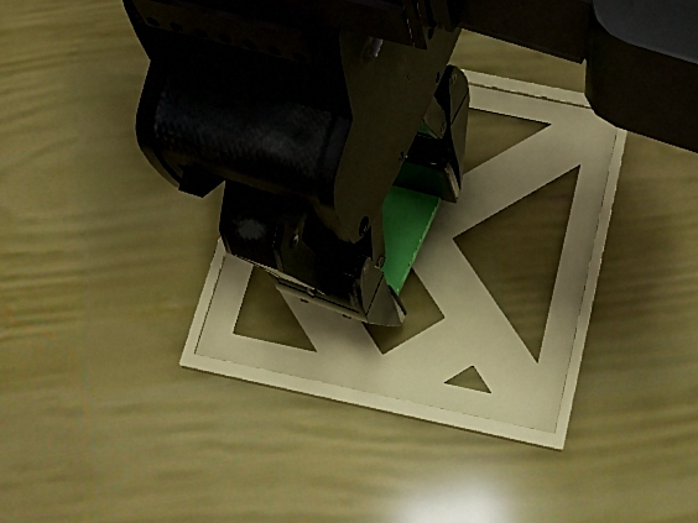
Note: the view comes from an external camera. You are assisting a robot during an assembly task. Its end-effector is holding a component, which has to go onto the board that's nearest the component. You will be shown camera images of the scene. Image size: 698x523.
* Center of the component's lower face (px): [361, 236]
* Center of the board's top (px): [414, 230]
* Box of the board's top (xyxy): [194, 48, 620, 434]
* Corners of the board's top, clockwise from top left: [290, 48], [620, 114], [554, 434], [194, 355]
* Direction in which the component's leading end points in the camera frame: [0.18, 0.38, 0.91]
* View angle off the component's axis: 32 degrees
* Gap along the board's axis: 6.7 mm
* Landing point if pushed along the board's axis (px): [362, 244]

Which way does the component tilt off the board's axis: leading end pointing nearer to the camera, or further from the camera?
Nearer

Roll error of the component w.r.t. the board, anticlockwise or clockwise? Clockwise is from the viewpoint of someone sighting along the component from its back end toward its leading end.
Clockwise

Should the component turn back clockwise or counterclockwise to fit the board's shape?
counterclockwise

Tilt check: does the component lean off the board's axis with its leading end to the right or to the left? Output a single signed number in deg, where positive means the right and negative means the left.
+9

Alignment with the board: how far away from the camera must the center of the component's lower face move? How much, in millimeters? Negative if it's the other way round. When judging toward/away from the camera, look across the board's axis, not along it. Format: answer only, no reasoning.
+2.5

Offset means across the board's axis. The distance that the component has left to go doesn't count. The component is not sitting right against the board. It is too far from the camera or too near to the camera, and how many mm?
Too near to the camera, by 2.5 mm.
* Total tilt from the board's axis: 11 degrees
